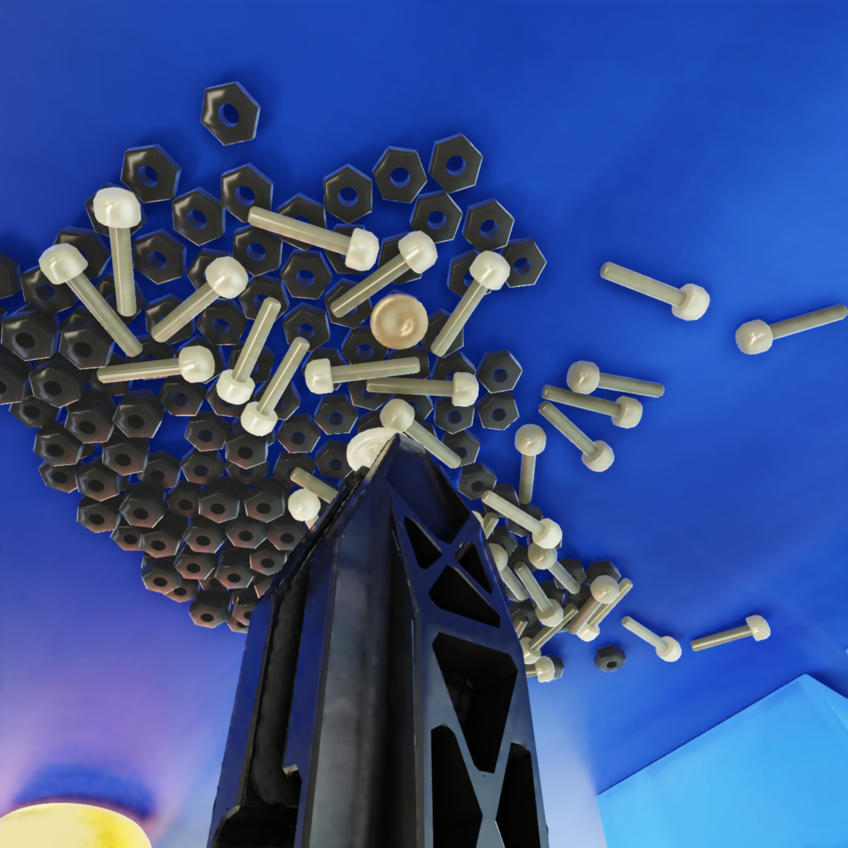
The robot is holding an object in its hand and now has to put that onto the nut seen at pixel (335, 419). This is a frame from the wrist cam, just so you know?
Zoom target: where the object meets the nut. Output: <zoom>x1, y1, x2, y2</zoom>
<zoom>290, 340, 500, 550</zoom>
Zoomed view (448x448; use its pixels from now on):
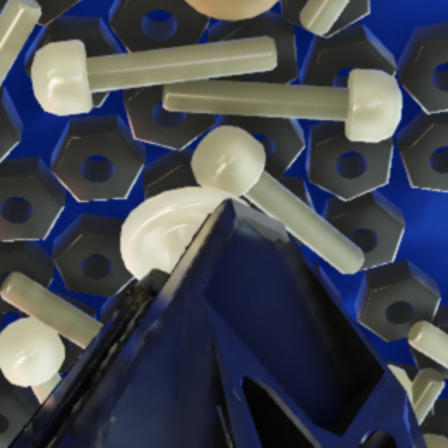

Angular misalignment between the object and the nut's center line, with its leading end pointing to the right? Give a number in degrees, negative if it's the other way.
-5.5

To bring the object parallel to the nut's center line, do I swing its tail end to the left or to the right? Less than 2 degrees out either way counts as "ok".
left

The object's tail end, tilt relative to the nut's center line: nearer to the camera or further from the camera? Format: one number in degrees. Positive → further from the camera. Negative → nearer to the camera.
+13.7

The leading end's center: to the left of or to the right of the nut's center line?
right
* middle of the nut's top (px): (97, 169)
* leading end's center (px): (189, 233)
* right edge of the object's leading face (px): (258, 230)
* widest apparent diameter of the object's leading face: 137 px
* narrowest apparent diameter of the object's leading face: 88 px
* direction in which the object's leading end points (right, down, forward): [-0.14, -0.73, 0.67]
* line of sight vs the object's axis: 49.9 degrees
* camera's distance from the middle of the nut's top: 11.8 cm
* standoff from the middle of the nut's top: 10 mm
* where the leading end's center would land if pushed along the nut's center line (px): (188, 167)
